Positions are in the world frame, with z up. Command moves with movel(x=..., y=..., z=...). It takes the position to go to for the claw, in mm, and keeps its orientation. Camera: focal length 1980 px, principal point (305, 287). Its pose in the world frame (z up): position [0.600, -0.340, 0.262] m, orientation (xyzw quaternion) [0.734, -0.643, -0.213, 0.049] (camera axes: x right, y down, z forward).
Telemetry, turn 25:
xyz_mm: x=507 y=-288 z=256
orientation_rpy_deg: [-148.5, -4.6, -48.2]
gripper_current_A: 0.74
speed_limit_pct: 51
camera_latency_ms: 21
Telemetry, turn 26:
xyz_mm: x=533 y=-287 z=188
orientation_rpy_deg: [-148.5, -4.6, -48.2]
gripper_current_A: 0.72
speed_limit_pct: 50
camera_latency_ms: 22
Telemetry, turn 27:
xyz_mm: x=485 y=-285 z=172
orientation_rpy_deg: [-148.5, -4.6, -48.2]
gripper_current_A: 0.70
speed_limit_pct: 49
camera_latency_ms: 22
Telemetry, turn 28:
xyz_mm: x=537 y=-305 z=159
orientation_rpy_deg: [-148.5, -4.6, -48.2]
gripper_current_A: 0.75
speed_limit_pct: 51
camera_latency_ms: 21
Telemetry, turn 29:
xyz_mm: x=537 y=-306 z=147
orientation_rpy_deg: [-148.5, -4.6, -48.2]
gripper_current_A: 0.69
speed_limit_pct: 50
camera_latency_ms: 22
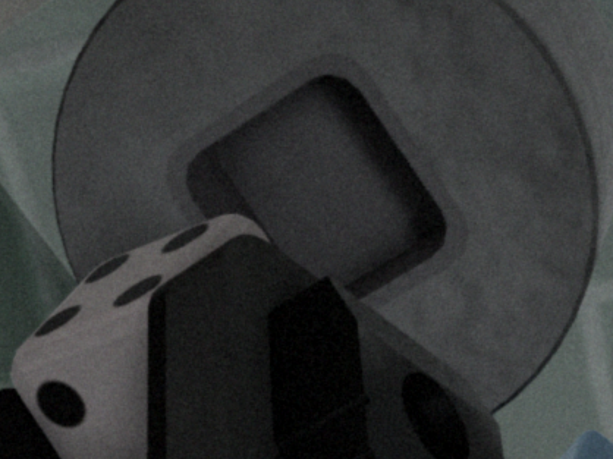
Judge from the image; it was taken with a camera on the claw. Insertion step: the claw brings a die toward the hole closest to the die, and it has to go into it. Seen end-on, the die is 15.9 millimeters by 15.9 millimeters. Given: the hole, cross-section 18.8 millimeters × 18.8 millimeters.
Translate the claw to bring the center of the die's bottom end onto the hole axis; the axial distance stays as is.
movel(x=535, y=-305, z=147)
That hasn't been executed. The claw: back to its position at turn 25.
movel(x=507, y=-288, z=256)
